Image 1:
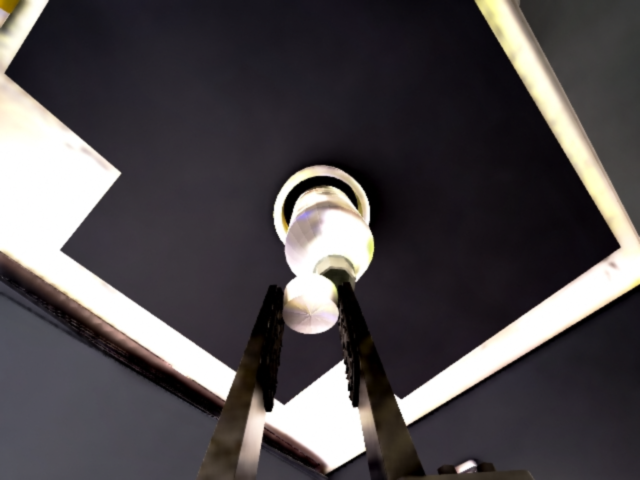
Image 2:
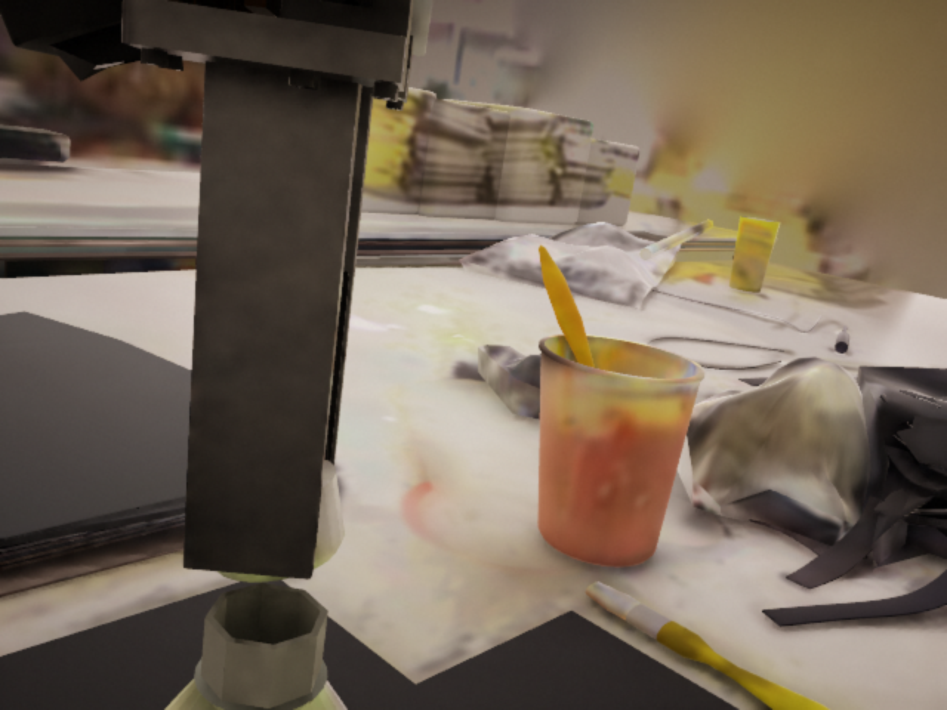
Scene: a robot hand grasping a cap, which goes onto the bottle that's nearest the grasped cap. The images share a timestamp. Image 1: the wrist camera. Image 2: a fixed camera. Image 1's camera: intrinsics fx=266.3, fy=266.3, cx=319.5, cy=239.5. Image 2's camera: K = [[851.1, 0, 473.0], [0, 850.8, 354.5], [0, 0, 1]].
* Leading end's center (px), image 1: x=310, y=292
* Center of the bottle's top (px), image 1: x=336, y=284
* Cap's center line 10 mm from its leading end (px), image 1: x=310, y=305
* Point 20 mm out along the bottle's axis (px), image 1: x=339, y=303
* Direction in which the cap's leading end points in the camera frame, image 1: [-0.02, -0.52, 0.85]
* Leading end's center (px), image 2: x=277, y=551
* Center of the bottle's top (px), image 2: x=268, y=614
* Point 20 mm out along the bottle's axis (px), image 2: x=277, y=521
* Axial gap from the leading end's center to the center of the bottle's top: 6.0 mm
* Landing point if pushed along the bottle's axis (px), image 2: x=274, y=576
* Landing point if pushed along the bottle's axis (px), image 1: x=310, y=286
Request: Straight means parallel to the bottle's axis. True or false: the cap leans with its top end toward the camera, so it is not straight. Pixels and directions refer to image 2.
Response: False
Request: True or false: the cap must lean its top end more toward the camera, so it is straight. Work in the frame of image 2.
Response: True
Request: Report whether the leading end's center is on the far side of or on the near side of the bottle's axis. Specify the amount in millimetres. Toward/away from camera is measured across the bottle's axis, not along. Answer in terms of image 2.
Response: 14.4 mm to the far side
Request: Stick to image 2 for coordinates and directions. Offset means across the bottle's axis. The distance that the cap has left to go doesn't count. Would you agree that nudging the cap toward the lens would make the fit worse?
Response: No
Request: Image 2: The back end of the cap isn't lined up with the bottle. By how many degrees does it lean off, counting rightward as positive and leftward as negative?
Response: -11.6°
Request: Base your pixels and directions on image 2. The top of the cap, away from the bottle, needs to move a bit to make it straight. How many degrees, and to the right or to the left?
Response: 11.6° to the right
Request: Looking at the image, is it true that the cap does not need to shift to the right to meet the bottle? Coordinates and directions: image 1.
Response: No
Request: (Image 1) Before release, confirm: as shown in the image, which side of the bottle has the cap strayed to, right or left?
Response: Left
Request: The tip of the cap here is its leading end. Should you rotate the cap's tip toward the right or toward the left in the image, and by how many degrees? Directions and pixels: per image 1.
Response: Toward the left, 1.6°
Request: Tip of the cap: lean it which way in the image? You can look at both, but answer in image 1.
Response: Left
